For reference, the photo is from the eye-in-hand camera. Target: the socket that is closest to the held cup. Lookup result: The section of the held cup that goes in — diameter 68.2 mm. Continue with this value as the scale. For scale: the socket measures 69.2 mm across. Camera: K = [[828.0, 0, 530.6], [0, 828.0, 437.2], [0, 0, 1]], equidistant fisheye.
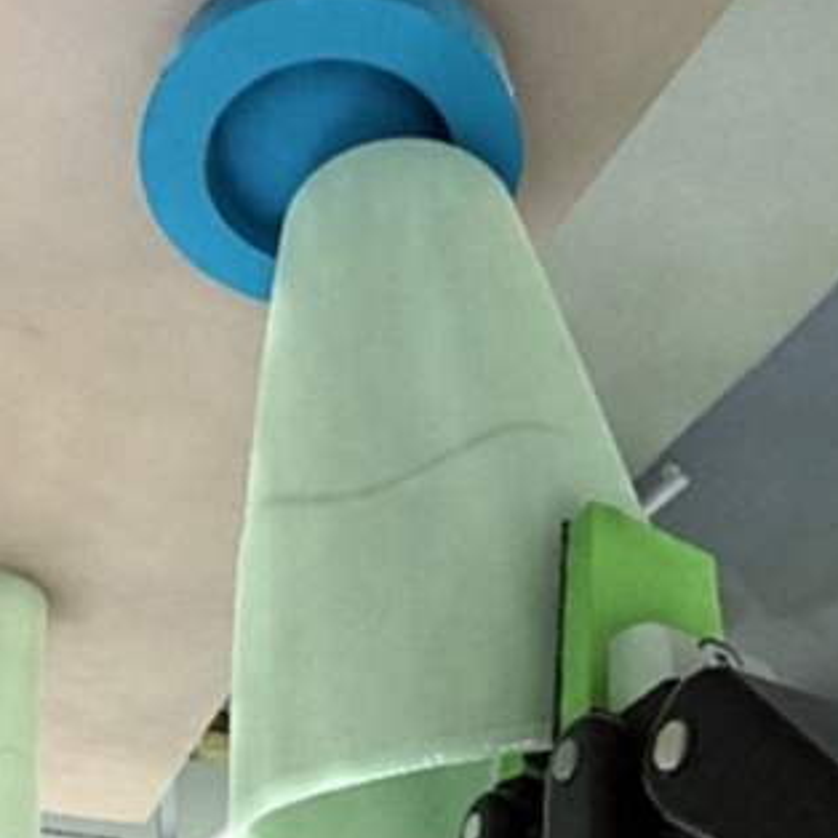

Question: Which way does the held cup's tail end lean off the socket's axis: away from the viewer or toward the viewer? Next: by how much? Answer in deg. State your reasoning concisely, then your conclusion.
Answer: Leading end at [399, 235]
50 mm back along its center line: [415, 358]
If it were straight, that would be at [407, 362]
The difference has a component of 3.8 px toward the viewer
At about 2.82 px/mm, that's 3.8 / 2.82 = 1.3 mm
Its tail end leans asin(1.3 / 50) = 1° that way, so its leading end points away from the viewer
So: 1° toward
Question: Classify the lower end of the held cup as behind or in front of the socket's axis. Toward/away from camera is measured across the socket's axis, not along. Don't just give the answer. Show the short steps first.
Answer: Leading end at [399, 235], socket at [329, 172]
Gap along the axis ≈ 3.1 mm
Pushed straight in, it lands at [399, 228]
Its miss has a component of 57.2 px away from the viewer
Scale that way ≈ 2.87 px/mm
Offset = 57.2 / 2.87 = 19.9 mm
So: behind
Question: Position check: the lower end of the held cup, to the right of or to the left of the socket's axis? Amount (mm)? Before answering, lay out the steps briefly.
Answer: Leading end at [399, 235], socket at [329, 172]
Gap along the axis ≈ 3.1 mm
Pushed straight in, it lands at [399, 228]
Its miss has a component of 70.0 px to the right
Scale that way ≈ 3.57 px/mm
Offset = 70.0 / 3.57 = 19.6 mm
So: 19.6 mm right
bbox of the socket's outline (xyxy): [203, 59, 456, 267]
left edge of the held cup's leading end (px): [284, 240]
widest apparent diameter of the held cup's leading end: 230 px
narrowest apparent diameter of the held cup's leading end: 182 px
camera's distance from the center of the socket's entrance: 23.0 cm
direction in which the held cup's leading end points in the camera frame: [-0.19, -0.77, 0.61]
